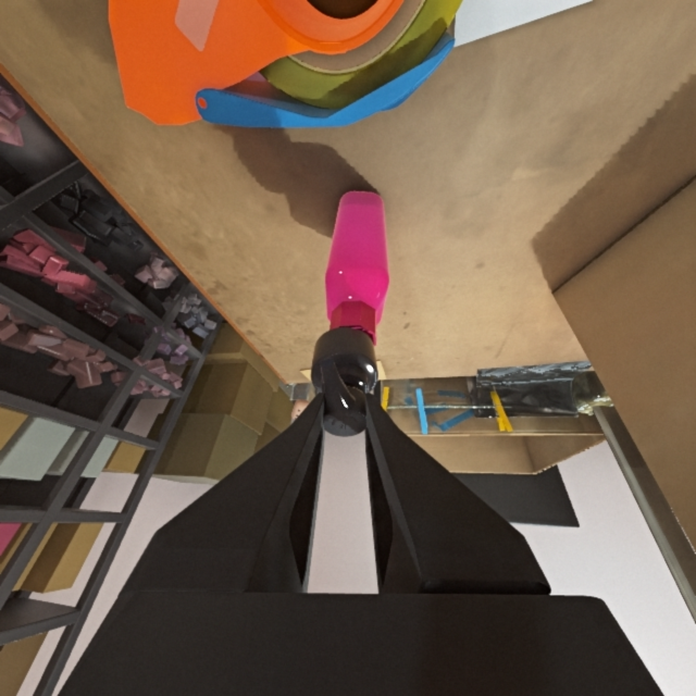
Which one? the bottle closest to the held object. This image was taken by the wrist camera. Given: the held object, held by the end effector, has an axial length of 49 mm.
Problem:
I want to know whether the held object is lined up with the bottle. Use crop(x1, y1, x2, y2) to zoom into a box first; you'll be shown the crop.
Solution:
crop(270, 300, 440, 470)
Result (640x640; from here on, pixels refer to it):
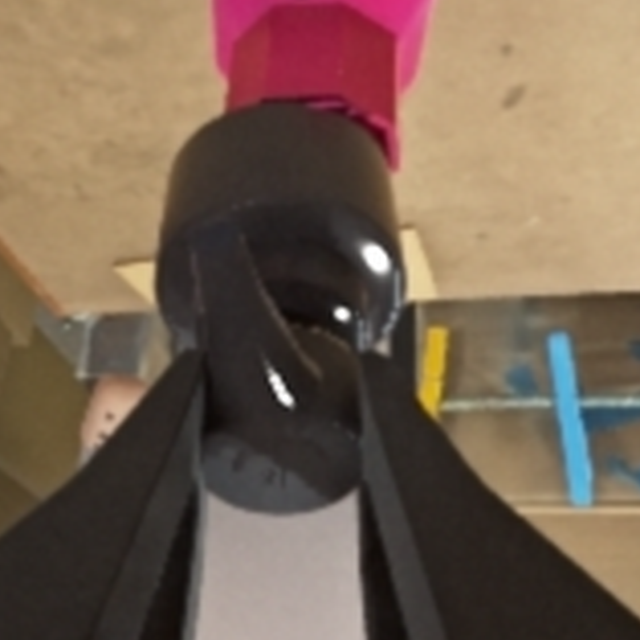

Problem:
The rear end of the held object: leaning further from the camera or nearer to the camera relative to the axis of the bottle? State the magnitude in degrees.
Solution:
nearer, 19 degrees

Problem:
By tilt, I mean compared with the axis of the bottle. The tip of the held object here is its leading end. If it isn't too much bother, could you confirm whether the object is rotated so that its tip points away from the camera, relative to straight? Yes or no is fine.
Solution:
Yes

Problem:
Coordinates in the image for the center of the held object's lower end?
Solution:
[280, 197]

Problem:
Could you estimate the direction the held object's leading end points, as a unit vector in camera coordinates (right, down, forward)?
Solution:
[-0.02, -0.60, 0.80]

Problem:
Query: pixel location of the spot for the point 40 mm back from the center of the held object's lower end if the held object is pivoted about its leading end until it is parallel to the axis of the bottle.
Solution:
[258, 454]

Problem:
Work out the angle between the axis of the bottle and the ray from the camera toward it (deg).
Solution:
54 degrees

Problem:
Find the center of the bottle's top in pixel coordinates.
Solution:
[312, 151]

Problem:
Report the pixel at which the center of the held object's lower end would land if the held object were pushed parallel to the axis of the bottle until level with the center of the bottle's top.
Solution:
[284, 150]

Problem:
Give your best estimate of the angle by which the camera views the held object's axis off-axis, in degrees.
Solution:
38 degrees

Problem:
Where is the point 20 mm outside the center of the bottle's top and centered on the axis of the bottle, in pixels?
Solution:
[305, 261]

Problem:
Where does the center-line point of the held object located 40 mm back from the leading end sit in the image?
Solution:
[281, 402]

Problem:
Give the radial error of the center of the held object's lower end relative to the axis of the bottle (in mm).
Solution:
4.6 mm
